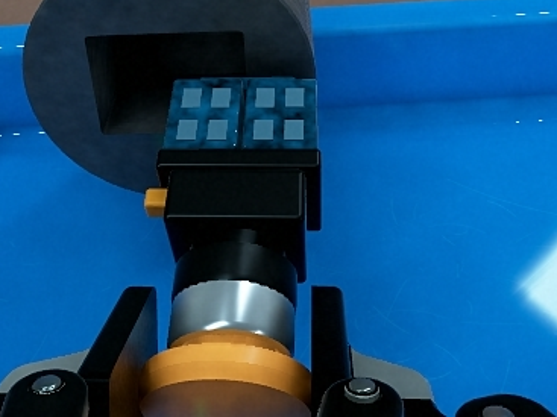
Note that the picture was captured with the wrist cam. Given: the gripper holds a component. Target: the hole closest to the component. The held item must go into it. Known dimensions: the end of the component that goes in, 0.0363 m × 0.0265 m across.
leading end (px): [249, 97]
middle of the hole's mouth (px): [169, 84]
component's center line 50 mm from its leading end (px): [236, 276]
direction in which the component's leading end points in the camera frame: [0.04, -0.72, 0.69]
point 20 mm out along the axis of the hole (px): [159, 129]
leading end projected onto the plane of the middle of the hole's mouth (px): [250, 90]
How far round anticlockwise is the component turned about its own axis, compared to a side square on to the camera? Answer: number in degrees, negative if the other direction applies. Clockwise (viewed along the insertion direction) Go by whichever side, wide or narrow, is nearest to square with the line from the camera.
+7
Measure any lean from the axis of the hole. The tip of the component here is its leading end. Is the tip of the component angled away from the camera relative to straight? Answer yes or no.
no
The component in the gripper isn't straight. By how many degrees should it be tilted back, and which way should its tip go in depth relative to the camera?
17°, tip away from the camera
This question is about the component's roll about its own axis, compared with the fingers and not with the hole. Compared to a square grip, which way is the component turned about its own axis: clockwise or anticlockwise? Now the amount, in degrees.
anticlockwise, 1°
